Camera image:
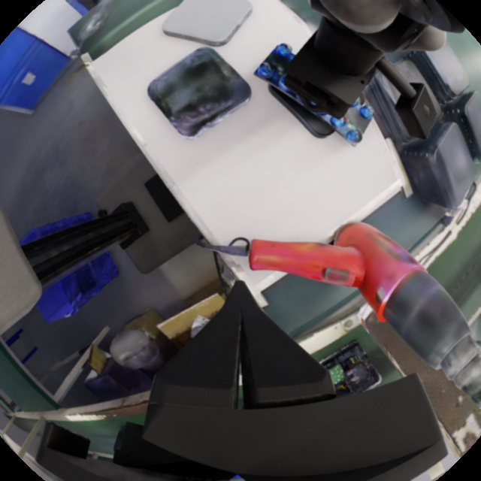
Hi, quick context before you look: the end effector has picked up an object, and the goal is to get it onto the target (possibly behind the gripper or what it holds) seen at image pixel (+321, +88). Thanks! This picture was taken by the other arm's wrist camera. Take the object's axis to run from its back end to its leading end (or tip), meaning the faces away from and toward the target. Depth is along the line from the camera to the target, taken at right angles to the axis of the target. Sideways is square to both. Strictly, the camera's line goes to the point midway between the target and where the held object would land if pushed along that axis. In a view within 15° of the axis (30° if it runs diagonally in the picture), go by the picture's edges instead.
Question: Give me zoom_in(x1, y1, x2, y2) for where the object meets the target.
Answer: zoom_in(210, 40, 380, 210)
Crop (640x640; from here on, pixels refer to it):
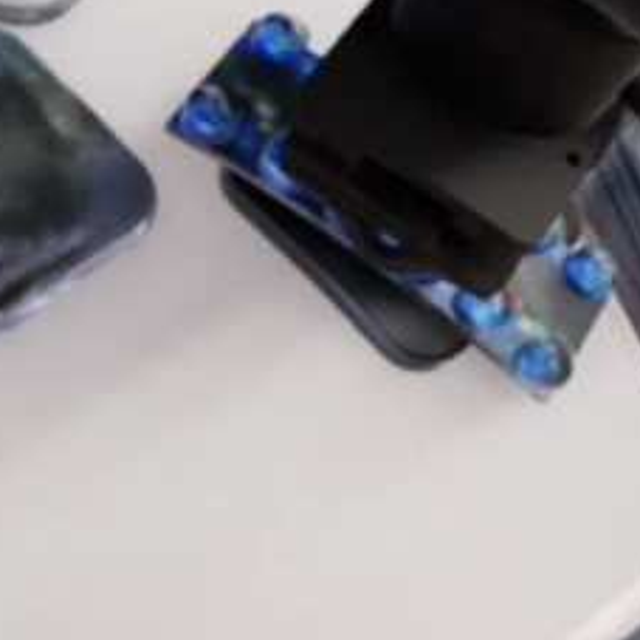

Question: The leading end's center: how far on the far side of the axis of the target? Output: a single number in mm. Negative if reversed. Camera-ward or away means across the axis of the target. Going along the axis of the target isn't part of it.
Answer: -17.0

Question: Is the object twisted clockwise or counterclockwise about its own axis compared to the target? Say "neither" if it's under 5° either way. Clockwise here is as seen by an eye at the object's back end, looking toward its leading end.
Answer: Counterclockwise

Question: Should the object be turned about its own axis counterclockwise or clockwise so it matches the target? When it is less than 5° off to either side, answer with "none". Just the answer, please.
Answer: Clockwise

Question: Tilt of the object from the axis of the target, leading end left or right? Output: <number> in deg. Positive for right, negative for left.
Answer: -2

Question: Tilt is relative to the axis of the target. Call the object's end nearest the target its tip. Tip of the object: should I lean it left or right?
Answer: Right.

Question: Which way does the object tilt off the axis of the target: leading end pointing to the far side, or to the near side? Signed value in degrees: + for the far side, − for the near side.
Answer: 0

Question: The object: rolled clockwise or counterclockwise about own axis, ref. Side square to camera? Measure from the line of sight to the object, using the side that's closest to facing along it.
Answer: Counterclockwise

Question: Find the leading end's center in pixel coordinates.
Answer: (405,202)

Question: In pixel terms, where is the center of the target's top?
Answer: (418,183)

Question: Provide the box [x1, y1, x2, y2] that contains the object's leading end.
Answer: [164, 26, 604, 404]

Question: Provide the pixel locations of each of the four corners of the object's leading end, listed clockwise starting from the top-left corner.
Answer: (252,26), (604,292), (540,404), (164,131)

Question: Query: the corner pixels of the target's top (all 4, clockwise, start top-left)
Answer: (204,159), (398,21), (597,224), (429,382)

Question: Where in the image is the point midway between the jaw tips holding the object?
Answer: (418,197)

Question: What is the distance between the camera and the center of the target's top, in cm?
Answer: 33.6 cm

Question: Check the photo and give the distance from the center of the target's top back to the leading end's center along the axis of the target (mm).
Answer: 8.9 mm

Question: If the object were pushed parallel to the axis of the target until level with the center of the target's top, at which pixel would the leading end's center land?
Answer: (397,211)
